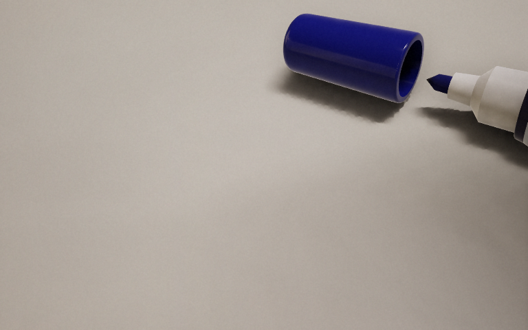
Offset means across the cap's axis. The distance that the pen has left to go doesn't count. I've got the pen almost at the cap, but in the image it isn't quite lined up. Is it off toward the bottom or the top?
bottom
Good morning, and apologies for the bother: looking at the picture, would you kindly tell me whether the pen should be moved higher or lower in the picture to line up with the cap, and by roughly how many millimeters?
Higher, by 2 mm
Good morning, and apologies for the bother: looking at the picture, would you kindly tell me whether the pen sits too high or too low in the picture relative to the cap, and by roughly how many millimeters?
Too low, by 2 mm
